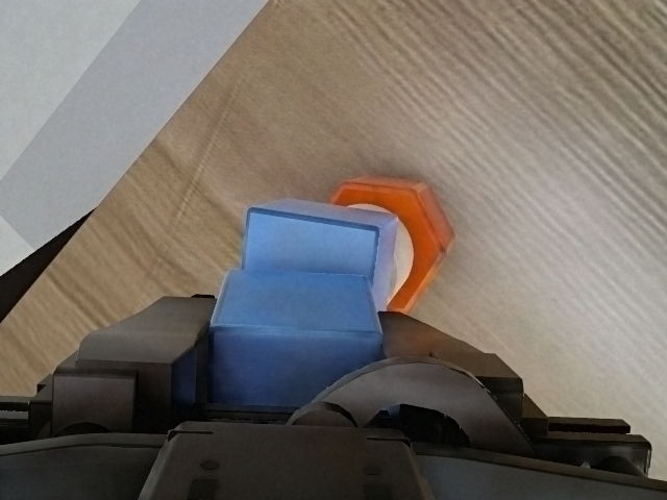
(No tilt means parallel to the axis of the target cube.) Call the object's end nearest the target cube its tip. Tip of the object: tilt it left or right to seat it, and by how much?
Right by 15°
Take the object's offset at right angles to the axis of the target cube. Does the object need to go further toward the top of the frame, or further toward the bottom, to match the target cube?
Further toward the top
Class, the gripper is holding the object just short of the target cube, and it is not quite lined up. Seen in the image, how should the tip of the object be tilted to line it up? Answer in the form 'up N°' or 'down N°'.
down 9°
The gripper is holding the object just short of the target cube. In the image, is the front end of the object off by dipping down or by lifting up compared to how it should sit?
up
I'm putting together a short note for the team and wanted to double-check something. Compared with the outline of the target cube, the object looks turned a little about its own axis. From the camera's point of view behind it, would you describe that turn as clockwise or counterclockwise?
Counterclockwise
